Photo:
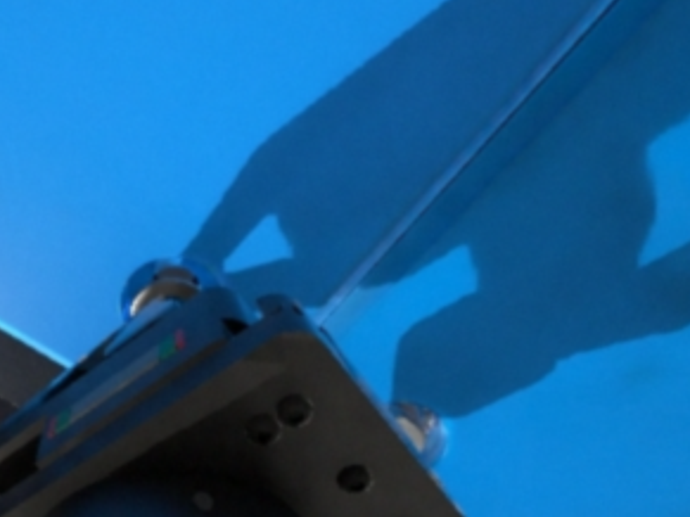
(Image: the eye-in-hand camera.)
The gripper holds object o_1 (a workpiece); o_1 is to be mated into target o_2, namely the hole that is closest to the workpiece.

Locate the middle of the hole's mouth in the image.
(172,306)
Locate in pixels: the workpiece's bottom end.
(172,312)
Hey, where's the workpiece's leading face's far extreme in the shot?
(167,344)
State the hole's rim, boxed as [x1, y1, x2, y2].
[121, 257, 225, 351]
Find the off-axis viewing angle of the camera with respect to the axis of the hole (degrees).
26°
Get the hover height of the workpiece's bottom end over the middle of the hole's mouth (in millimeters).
5.9 mm
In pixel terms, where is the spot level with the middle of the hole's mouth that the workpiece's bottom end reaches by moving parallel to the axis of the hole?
(173,305)
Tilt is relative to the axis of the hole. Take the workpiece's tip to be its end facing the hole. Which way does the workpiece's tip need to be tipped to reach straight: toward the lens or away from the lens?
Away from the lens, by 7°.
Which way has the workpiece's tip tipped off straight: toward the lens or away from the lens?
Toward the lens, by 7°.
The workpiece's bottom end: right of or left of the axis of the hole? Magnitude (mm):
Right, 0.1 mm
